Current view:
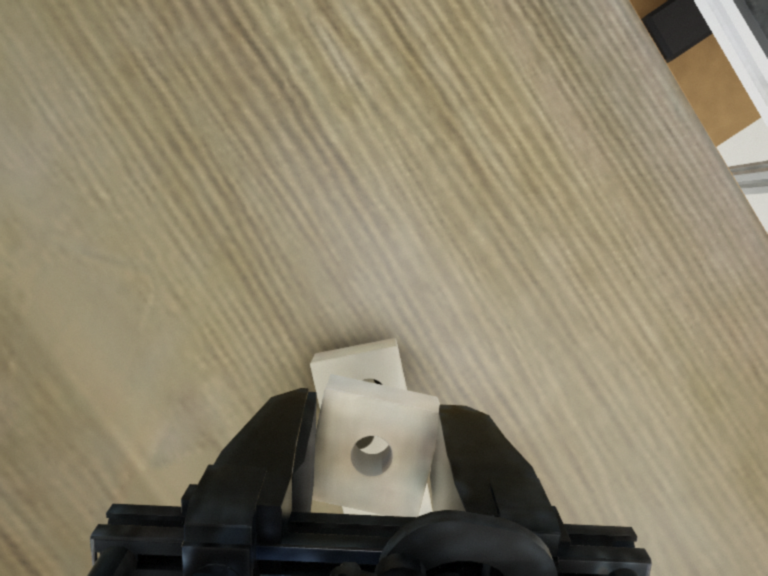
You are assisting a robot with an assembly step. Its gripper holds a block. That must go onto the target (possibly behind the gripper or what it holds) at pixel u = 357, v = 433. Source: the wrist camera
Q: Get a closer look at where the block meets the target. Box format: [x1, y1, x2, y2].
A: [280, 330, 500, 550]
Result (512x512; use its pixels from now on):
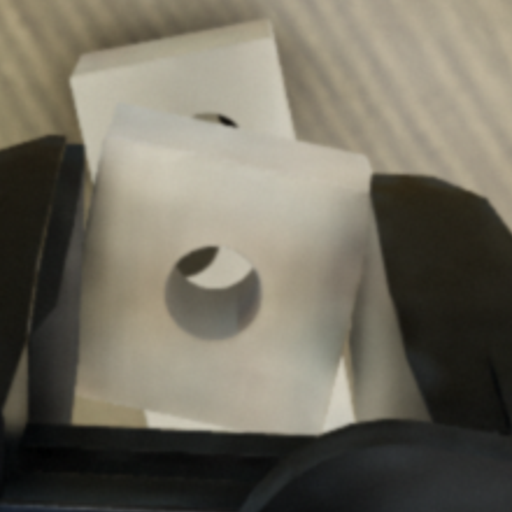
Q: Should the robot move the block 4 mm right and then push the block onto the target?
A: No. That move goes the wrong way. Move the block 4 mm left. Then slide it straight on.
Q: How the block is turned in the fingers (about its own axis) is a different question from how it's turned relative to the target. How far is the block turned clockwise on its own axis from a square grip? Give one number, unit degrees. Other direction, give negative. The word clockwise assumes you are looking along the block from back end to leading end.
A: +10
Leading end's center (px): (215, 246)
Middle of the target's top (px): (181, 241)
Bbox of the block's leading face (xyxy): [64, 99, 369, 388]
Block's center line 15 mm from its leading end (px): (214, 294)
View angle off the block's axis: 20 deg
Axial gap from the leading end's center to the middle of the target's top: 1 mm
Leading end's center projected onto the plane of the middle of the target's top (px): (215, 242)
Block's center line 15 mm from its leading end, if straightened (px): (214, 295)
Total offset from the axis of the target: 4 mm
